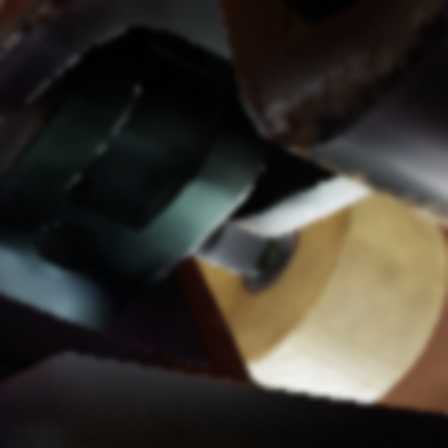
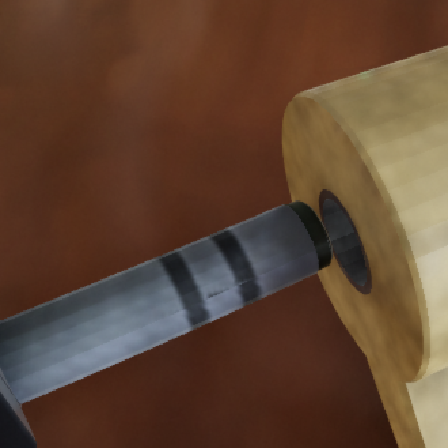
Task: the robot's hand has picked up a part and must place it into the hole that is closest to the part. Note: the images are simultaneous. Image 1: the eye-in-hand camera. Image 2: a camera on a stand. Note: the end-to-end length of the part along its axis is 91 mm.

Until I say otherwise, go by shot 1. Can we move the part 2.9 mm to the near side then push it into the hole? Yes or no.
No. That move goes the wrong way. Swing the part's rear end 6.1 degrees toward the top of the picture, pivoting on its leading end. Shift the part 2.9 mm to the far side. Then push it straight in.
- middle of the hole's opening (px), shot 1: (269, 255)
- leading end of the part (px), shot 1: (262, 252)
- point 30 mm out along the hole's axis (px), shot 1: (95, 155)
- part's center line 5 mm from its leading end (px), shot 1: (232, 240)
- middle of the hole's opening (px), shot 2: (344, 242)
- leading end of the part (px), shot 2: (315, 231)
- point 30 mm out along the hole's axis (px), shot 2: (76, 343)
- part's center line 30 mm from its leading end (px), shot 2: (43, 349)
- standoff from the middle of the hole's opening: 3.0 mm
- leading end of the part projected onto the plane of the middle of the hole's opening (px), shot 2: (341, 221)
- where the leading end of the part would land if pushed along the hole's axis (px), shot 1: (278, 261)
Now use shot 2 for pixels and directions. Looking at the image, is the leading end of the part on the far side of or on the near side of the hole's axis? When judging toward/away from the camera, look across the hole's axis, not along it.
near side
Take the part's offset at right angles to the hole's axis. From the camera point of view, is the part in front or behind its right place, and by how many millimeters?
In front, 1.9 mm
